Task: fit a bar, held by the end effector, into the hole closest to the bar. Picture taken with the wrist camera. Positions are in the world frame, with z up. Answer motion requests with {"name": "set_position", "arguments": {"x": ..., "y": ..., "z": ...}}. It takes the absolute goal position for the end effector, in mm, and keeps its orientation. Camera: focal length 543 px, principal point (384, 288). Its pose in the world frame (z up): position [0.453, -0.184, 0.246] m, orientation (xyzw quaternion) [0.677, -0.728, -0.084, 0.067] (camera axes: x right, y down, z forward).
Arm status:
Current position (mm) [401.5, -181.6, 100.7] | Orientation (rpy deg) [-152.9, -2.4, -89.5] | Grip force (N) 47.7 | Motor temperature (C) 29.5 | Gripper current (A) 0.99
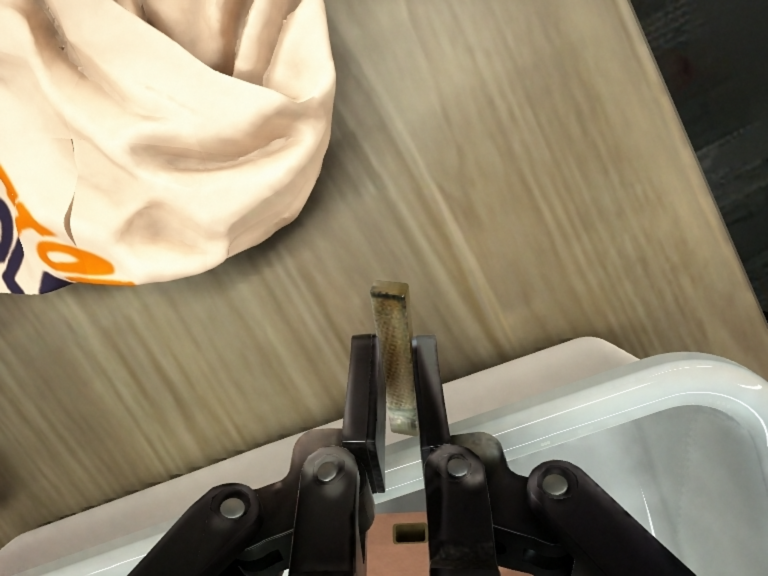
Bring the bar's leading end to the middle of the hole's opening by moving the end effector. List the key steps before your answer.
Now at [401.5, -181.6, 100.7]
Move by [-55.3, 1.5, -23.7]
x: 401.5 - 55.3 = 346.2
y: -181.6 + 1.5 = -180.1
z: 100.7 - 23.7 = 77.0
So: {"name": "set_position", "arguments": {"x": 346.2, "y": -180.1, "z": 77.0}}

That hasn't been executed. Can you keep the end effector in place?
{"name": "set_position", "arguments": {"x": 401.5, "y": -181.6, "z": 100.7}}
